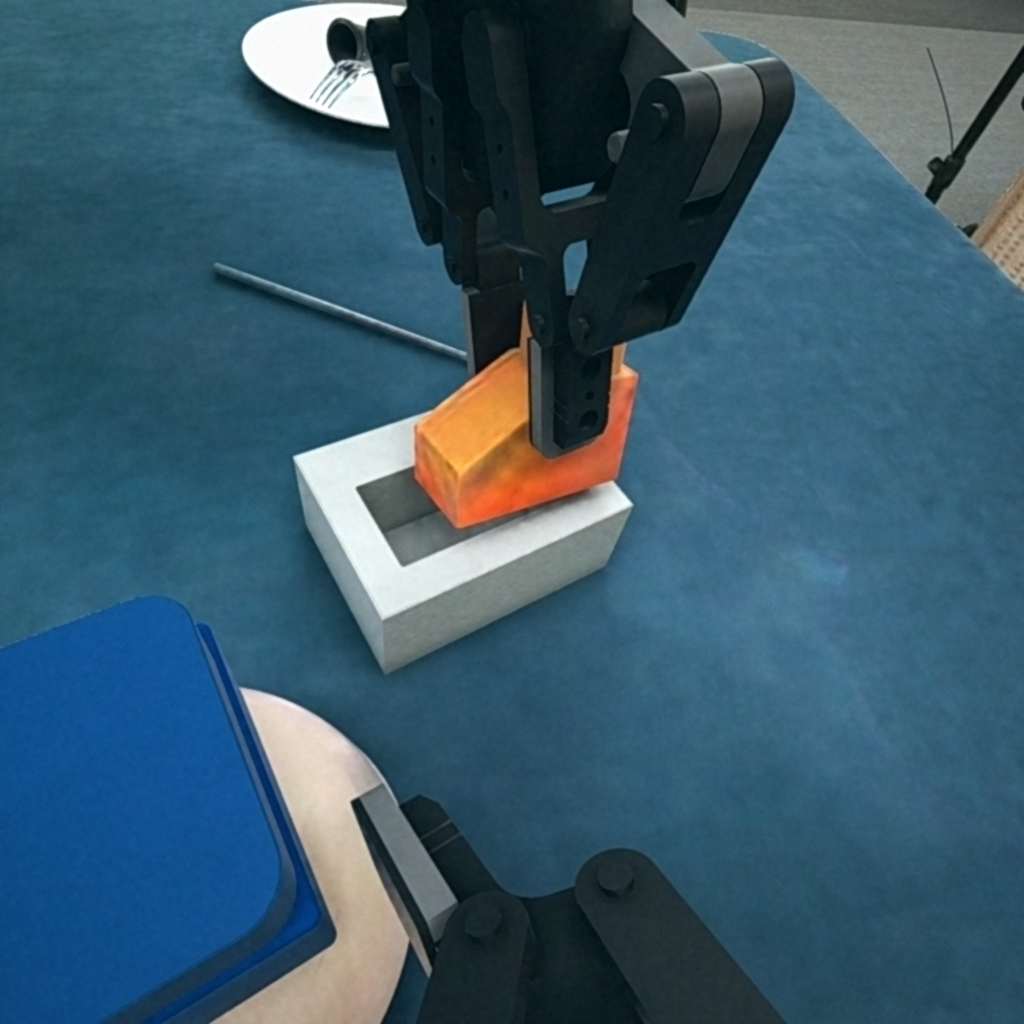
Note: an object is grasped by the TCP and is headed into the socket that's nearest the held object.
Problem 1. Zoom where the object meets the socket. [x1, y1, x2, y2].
[290, 190, 760, 660]
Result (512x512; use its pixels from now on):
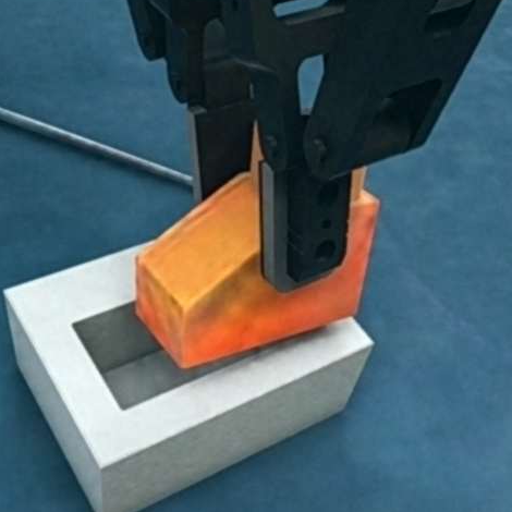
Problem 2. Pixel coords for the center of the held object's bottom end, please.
(248, 313)
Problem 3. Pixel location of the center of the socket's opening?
(192, 327)
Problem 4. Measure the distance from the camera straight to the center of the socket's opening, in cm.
23.2 cm
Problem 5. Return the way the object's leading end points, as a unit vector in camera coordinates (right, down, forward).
[-0.07, 0.79, 0.61]
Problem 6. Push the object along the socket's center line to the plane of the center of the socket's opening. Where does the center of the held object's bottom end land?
(244, 330)
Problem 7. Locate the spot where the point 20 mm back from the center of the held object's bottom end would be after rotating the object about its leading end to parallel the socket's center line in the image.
(257, 269)
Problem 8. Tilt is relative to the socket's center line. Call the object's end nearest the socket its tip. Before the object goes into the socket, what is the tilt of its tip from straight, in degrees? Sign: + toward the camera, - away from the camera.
+15°
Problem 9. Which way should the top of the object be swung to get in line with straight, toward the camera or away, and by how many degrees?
Toward the camera, 15°
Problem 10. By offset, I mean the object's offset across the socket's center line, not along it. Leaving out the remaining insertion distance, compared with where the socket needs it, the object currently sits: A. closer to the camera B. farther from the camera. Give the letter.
B
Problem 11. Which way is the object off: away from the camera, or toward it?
away
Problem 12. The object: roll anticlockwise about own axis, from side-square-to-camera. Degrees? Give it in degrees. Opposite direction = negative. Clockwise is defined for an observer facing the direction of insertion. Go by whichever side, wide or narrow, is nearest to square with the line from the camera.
35
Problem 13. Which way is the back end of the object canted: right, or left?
It's canted left.
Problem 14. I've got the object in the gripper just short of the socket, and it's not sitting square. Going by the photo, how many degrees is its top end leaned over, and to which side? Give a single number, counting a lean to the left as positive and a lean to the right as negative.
5°
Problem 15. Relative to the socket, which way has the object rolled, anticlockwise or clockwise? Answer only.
clockwise
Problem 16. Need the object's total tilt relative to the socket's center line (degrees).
16
